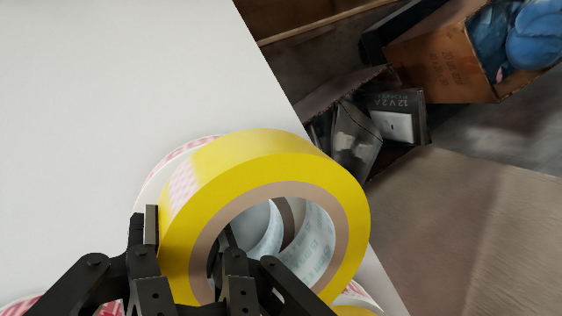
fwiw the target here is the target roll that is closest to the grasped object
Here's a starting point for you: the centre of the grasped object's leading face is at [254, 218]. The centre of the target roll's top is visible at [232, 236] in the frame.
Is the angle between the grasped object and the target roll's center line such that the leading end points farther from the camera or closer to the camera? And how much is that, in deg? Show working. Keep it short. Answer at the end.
If it were straight, the grasped object would be seen about 24° from end-on
It's seen about 37° from end-on
Its tail end leans 37 - 24 = 13° farther from the camera, so its leading end points closer to the camera
Final answer: 13° closer

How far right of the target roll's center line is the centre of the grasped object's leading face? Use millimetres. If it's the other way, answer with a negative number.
18.8

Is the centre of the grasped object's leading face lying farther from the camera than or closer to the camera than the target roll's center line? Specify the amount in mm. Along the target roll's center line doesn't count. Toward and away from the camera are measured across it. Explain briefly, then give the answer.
Leading end at [254, 218], target roll at [232, 236]
Gap along the axis ≈ 16.0 mm
Pushed straight on, it lands at [249, 210]
Its miss has a component of 16.7 px closer to the camera
Scale that way ≈ 1.28 px/mm
Offset = 16.7 / 1.28 = 13.0 mm
Final answer: 13.0 mm closer

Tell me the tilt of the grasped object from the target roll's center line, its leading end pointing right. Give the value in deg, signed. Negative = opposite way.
-2

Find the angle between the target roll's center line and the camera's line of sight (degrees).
25

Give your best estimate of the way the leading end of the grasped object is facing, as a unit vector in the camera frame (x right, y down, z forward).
[-0.36, -0.37, 0.85]

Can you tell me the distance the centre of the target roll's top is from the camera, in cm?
25.1 cm

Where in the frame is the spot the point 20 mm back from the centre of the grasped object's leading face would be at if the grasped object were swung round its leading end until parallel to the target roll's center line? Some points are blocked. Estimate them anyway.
[260, 230]
